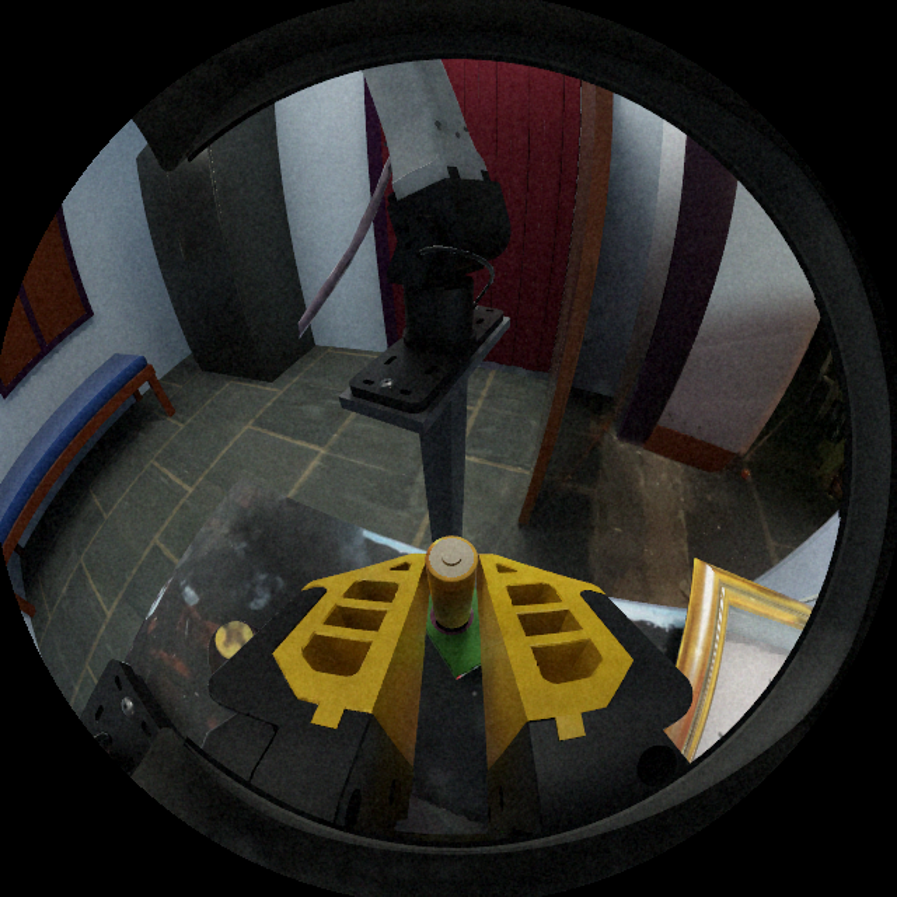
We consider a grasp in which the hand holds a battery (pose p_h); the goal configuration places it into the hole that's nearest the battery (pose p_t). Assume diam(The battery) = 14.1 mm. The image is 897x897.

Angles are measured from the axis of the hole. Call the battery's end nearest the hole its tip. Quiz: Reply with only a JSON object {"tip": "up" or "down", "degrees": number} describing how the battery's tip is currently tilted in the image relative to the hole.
{"tip": "down", "degrees": 4}
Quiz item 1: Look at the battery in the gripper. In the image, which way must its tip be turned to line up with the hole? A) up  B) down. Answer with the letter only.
A
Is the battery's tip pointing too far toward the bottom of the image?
Yes
